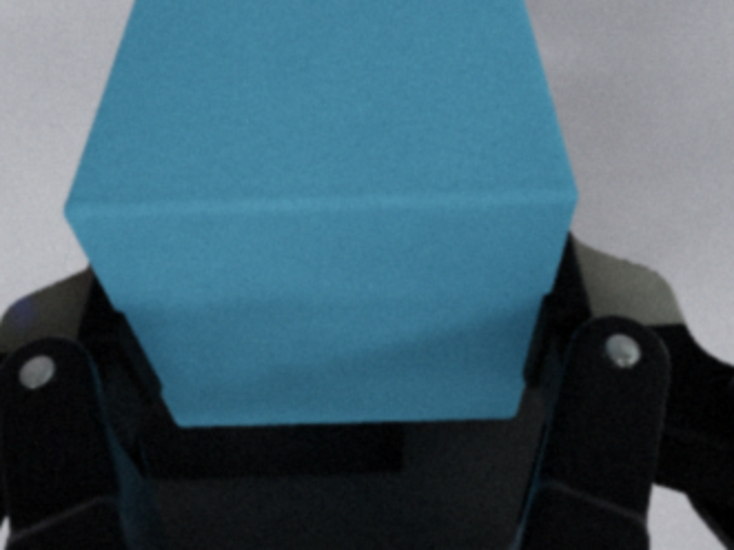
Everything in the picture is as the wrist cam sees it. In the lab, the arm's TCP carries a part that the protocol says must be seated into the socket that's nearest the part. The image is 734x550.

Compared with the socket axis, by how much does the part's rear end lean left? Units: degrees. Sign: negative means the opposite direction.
1

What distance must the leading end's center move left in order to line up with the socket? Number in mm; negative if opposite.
20.5

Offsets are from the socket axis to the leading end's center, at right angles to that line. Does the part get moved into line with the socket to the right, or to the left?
left

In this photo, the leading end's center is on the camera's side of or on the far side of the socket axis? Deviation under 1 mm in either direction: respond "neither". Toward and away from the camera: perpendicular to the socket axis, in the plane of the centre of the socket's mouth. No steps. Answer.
Camera's side

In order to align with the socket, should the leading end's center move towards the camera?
No

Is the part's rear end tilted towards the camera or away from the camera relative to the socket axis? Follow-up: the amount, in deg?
Towards, 1°

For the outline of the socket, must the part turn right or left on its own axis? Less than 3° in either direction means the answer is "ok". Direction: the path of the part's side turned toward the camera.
ok

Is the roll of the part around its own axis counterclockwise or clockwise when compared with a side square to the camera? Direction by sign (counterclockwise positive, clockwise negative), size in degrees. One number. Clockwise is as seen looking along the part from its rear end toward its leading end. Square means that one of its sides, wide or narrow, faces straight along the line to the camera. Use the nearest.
-4
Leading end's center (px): [346, 281]
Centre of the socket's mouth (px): [257, 335]
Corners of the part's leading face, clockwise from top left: [217, 176], [476, 167], [517, 420], [175, 429]
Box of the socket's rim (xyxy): [83, 222, 406, 482]
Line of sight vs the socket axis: 33°
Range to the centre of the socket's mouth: 16.9 cm
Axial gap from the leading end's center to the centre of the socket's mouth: 21.6 mm
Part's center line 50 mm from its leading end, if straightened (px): [331, 89]
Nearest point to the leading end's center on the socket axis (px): [243, 279]
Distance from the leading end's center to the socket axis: 21.1 mm
